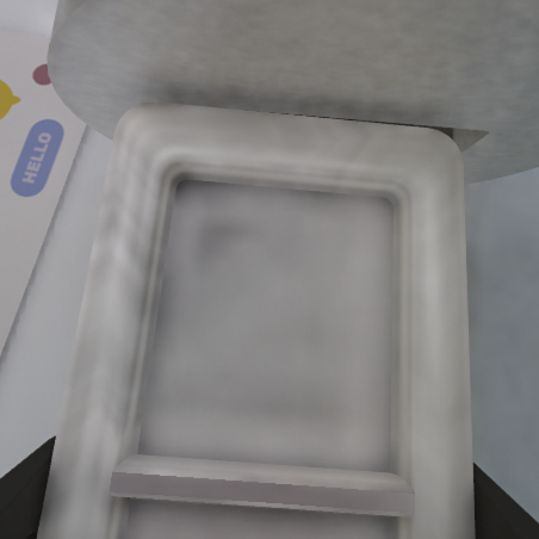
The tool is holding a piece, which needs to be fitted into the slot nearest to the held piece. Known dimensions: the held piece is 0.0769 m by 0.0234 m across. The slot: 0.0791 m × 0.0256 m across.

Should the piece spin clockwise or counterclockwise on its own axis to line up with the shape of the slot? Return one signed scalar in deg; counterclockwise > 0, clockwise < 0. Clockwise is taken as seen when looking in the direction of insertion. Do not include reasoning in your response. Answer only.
0
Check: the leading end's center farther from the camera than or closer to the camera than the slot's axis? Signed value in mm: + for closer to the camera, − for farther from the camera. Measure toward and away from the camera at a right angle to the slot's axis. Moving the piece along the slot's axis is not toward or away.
+12
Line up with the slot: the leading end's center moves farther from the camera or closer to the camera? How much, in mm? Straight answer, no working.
12 mm farther
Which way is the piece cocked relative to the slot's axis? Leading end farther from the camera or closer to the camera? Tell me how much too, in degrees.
3° farther
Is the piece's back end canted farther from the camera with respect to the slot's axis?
No
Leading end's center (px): (290,132)
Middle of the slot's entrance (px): (325,135)
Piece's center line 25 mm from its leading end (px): (282,233)
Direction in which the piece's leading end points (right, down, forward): [0.08, -0.96, 0.27]
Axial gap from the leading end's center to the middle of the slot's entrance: 4 mm
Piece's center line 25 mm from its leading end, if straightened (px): (282,234)
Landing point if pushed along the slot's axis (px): (291,116)
